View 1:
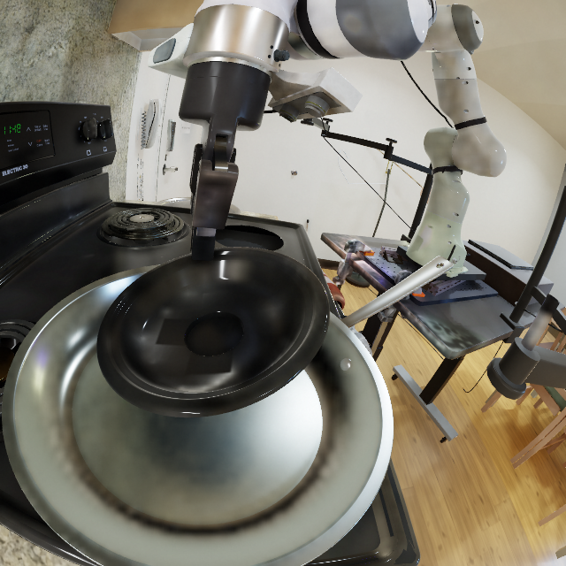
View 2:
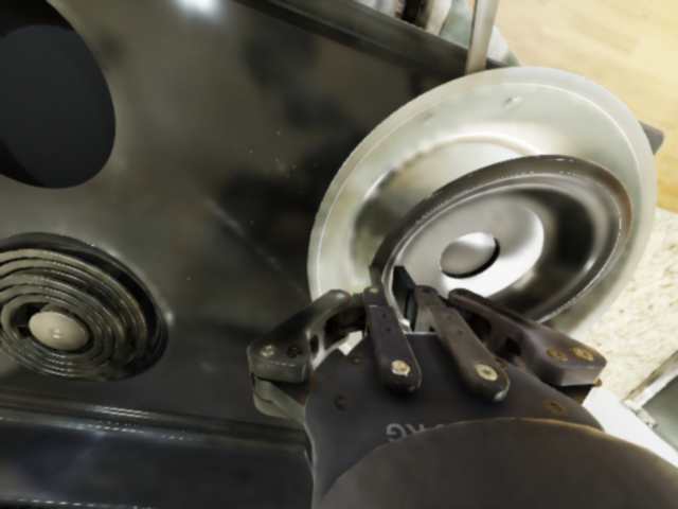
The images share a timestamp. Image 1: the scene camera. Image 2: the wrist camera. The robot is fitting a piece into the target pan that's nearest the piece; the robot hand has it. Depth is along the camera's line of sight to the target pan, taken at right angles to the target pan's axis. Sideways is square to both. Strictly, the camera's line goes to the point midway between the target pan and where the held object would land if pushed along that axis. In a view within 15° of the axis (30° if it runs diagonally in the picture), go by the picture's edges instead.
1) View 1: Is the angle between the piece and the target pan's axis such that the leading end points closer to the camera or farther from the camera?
farther
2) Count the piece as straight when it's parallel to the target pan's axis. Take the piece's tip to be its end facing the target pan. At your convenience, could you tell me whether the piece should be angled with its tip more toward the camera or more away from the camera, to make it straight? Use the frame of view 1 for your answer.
Toward
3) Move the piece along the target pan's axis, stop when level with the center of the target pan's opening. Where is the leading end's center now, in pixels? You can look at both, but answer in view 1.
[214, 344]
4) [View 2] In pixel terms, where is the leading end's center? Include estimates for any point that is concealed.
[466, 254]
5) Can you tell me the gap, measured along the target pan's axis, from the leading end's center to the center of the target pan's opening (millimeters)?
9
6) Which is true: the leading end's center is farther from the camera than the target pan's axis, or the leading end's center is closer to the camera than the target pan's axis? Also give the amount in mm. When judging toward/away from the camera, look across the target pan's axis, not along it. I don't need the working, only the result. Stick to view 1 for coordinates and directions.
20 mm farther
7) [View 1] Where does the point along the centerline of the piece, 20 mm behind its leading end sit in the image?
[209, 318]
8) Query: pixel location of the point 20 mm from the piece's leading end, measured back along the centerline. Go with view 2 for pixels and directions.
[478, 268]
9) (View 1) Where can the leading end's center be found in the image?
[214, 336]
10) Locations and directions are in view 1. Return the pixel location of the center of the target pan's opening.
[198, 361]
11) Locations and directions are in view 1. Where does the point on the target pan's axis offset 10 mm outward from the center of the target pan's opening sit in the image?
[198, 352]
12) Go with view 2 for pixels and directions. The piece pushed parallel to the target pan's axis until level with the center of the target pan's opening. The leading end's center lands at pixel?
[461, 250]
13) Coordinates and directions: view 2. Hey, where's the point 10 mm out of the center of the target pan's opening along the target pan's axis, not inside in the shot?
[483, 270]
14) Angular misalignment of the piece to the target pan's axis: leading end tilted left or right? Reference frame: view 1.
right
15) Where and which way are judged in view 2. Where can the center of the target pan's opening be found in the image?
[476, 265]
